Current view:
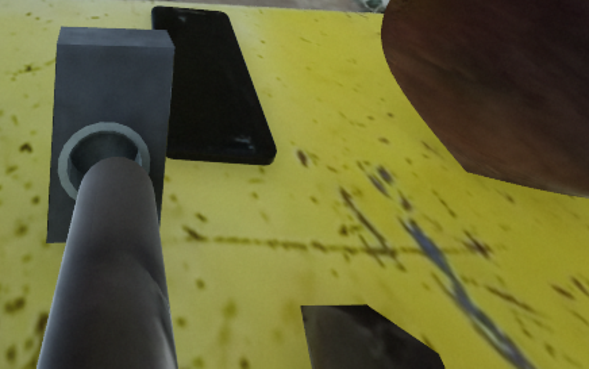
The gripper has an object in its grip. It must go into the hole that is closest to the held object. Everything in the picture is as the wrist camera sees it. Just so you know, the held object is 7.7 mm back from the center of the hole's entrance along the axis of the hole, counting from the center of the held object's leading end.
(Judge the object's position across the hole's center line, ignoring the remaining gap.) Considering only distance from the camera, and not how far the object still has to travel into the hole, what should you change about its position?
Move it closer to the camera
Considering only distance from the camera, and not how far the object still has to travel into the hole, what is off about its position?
It is too far from the camera
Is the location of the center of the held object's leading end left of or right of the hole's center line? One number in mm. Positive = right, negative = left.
4
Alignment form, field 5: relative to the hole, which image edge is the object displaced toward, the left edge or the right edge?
Right edge
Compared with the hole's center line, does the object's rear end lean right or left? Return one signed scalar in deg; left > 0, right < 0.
4
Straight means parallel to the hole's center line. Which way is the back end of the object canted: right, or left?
It's canted left.
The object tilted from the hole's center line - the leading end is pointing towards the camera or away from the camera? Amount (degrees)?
away, 14°
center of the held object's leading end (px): (116, 196)
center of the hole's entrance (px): (104, 165)
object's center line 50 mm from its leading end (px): (111, 288)
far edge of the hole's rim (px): (106, 200)
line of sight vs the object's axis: 25°
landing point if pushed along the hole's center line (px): (115, 183)
